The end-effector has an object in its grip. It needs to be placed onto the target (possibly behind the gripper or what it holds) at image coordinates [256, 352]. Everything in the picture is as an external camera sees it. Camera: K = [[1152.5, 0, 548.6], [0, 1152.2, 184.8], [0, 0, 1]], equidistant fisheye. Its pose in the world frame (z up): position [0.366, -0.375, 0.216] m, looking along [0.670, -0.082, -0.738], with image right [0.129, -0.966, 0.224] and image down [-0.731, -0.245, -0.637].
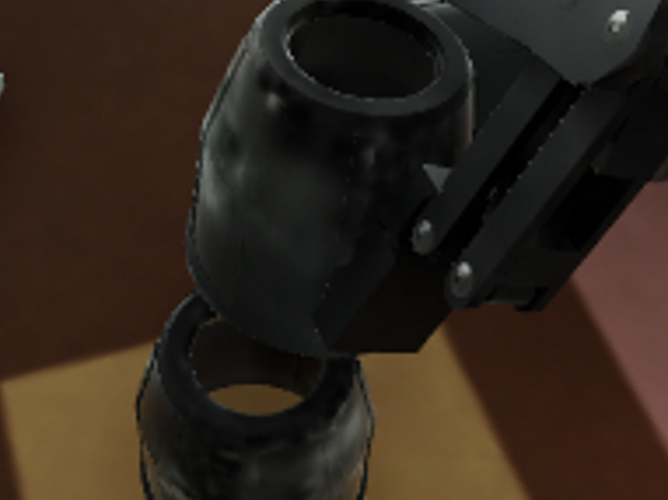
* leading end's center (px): (316, 253)
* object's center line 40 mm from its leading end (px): (356, 77)
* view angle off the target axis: 31°
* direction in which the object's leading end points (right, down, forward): [-0.29, 0.71, 0.64]
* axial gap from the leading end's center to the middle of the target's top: 6.3 mm
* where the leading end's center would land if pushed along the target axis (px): (314, 274)
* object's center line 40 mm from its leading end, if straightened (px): (335, 95)
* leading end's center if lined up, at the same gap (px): (257, 332)

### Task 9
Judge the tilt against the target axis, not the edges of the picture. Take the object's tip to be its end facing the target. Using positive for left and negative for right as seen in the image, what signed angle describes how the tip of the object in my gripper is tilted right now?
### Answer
4°

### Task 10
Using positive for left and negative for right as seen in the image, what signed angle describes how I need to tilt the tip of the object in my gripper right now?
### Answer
-4°

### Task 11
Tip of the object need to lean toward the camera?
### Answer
No

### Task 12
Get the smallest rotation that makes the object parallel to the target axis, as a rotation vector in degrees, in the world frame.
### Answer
[-3, -7, 0]

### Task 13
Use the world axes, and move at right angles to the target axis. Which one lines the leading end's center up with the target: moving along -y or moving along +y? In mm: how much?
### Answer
+y, 5.3 mm

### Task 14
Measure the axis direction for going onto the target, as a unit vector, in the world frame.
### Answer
[0.00, 0.00, -1.00]

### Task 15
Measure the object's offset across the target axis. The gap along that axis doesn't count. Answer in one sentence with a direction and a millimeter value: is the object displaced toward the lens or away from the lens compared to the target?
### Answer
It is displaced 17.4 mm away from the lens.

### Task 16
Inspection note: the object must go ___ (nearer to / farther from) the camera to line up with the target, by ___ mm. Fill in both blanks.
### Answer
Nearer to, 17.4 mm
